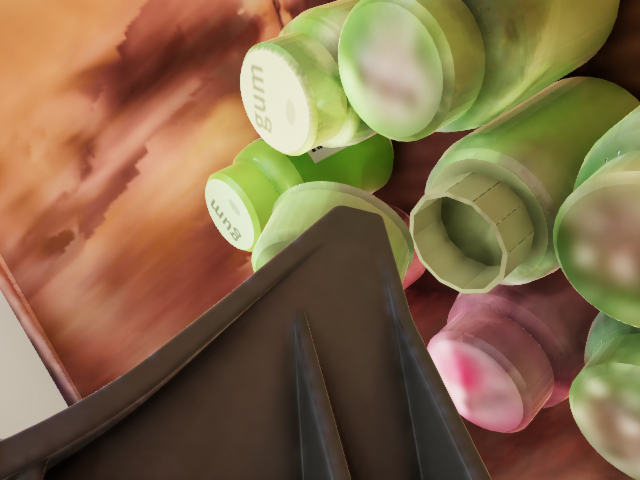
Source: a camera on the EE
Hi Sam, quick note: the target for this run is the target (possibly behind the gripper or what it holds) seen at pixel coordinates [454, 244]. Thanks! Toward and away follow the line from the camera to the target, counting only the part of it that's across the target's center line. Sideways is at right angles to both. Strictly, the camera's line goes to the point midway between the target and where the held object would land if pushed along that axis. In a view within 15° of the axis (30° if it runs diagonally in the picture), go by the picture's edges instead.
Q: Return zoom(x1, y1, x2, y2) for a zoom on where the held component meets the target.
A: zoom(210, 0, 550, 340)
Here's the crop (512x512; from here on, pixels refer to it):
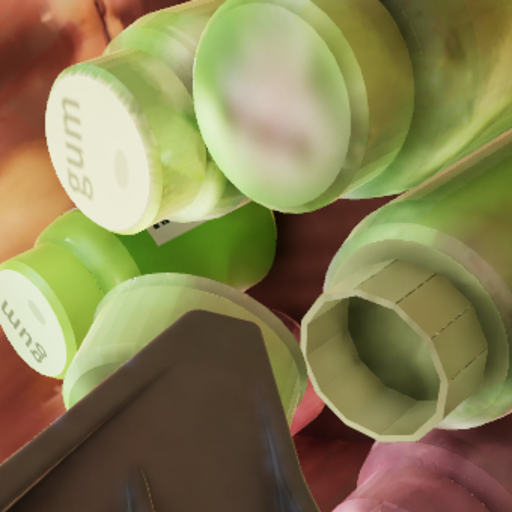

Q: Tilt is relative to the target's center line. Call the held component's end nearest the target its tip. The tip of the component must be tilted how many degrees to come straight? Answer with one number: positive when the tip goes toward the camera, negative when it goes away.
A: +8°

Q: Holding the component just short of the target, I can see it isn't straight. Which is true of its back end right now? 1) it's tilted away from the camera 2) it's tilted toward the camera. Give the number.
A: 2

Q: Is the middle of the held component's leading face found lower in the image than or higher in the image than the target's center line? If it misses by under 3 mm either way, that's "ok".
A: higher

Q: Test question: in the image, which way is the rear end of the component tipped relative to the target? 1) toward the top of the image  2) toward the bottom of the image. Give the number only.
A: 2

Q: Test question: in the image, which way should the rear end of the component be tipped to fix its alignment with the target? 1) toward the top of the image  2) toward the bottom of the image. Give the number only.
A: 1

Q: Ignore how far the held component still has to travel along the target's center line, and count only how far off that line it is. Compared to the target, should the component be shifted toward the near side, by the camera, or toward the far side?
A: Toward the near side, 5.9 mm.

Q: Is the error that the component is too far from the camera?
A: Yes
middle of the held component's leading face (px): [196, 359]
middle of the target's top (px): [368, 368]
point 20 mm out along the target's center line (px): [301, 421]
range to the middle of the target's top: 15.6 cm
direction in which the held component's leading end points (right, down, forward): [0.32, -0.71, 0.63]

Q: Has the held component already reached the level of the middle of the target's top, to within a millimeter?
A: no
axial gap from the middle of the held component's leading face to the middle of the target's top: 26.1 mm
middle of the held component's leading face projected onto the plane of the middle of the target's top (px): [289, 298]
